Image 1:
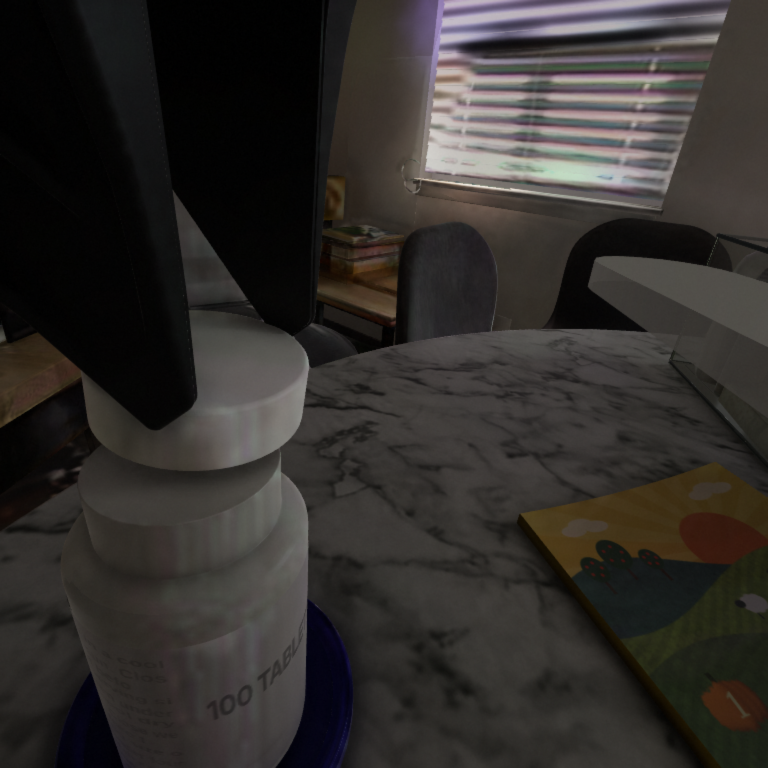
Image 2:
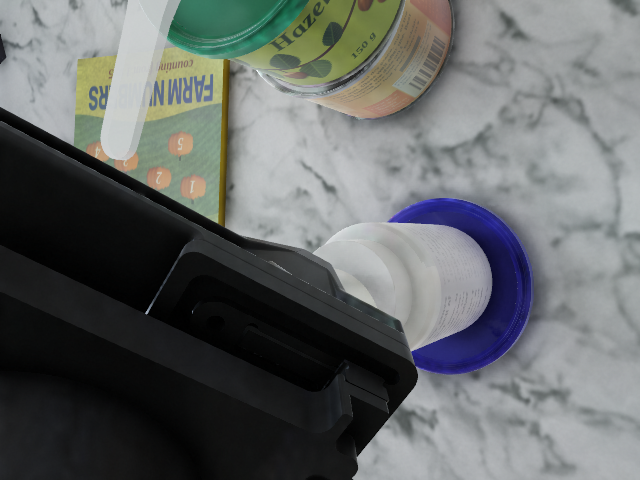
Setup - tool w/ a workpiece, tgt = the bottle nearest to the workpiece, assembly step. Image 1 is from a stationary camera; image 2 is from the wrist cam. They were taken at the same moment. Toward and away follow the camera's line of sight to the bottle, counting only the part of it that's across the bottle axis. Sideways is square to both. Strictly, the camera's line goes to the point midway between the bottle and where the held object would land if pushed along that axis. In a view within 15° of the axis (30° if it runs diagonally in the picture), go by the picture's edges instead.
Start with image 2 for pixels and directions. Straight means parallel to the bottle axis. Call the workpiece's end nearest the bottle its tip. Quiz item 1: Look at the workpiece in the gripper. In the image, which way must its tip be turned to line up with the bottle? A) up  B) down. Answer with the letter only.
A
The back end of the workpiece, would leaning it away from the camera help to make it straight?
No
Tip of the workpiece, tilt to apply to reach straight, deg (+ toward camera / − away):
-3°
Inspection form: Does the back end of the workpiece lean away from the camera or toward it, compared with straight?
The back end leans 3° away from the camera.
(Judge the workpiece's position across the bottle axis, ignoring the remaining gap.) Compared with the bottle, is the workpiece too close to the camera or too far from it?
Too far
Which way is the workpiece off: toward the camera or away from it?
Away from the camera, 7.6 mm.
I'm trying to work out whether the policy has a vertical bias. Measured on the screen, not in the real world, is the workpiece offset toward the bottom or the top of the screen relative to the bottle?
Bottom
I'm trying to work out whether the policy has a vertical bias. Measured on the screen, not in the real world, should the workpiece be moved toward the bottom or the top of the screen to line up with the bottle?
Top
